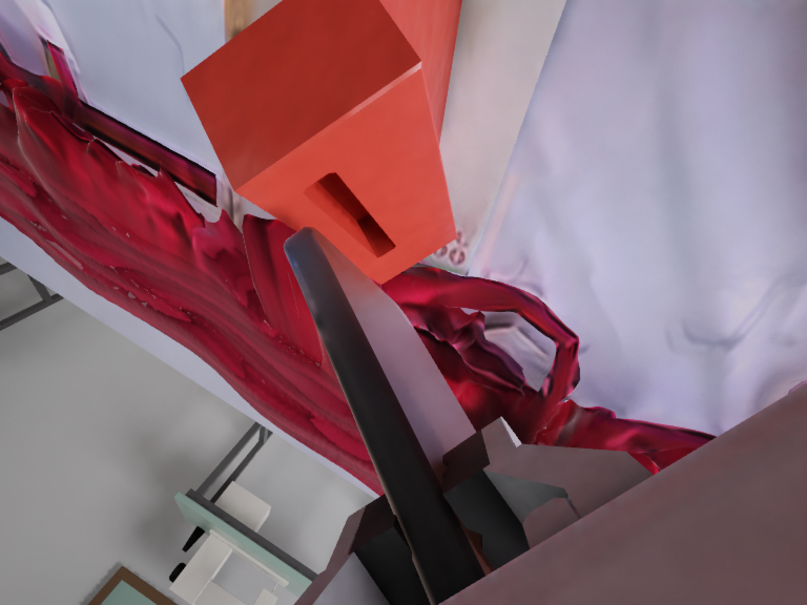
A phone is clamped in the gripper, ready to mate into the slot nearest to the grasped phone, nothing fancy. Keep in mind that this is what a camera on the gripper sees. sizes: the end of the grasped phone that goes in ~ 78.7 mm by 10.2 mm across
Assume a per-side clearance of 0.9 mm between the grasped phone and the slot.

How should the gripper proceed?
Swing the phone's rear end 18° away from the camera, pivoting on its leading end. Move the phone 0.0132 m right and 0.0022 m away from the camera. Then push it straight in.
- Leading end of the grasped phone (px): [352, 277]
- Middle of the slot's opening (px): [361, 226]
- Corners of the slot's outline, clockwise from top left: [300, 191], [333, 169], [397, 246], [377, 258]
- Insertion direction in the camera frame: [-0.48, -0.85, 0.22]
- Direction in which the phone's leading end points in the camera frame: [-0.46, -0.73, 0.51]
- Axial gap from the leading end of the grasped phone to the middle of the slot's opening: 0.0183 m
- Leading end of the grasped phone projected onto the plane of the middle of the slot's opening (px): [331, 239]
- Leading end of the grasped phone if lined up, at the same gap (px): [382, 263]
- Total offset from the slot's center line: 0.0133 m
